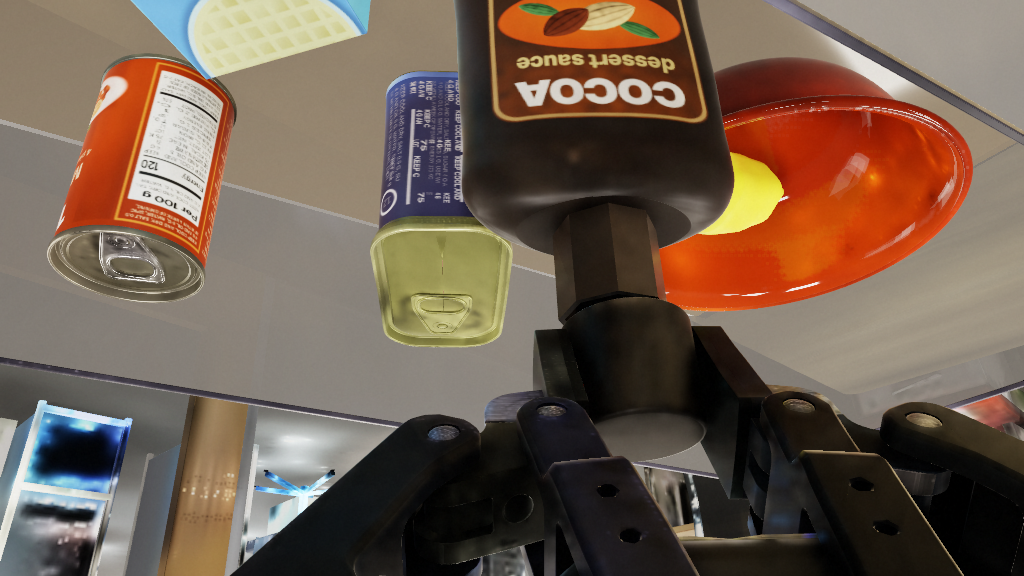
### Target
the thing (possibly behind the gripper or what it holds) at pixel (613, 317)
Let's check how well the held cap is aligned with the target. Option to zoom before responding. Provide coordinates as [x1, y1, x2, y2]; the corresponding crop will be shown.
[500, 240, 760, 500]
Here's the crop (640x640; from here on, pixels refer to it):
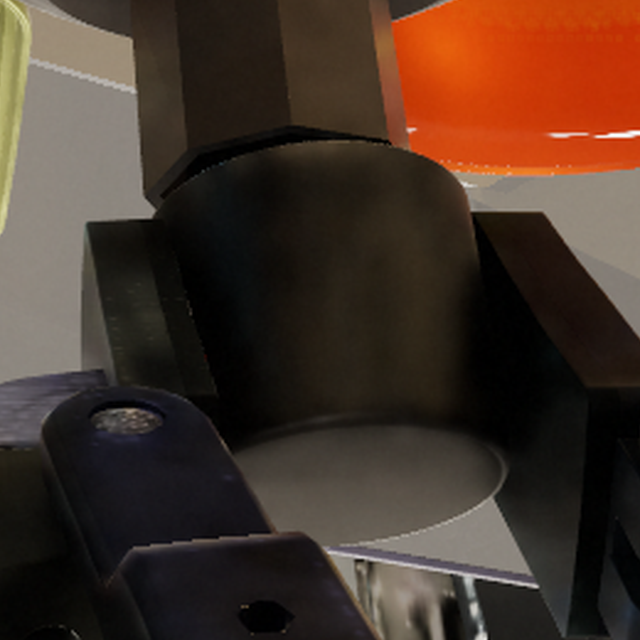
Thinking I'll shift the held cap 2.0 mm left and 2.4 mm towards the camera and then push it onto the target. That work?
No. Tilt the held cap's rear end 4 degrees away from the camera, pivoting on its leading end. Then make that move, and push it straight on.
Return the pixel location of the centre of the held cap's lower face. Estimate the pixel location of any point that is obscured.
(305, 225)
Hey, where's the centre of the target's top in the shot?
(279, 191)
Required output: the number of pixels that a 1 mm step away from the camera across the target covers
4.7
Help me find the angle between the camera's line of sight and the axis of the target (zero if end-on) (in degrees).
64
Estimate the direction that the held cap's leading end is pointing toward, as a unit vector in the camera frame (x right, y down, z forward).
[-0.03, -0.84, 0.55]
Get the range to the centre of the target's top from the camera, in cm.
17.3 cm
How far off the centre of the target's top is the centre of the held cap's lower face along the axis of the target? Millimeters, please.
2.6 mm
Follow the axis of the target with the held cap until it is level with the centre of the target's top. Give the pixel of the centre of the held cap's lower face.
(302, 200)
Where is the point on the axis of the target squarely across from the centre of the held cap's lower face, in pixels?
(282, 216)
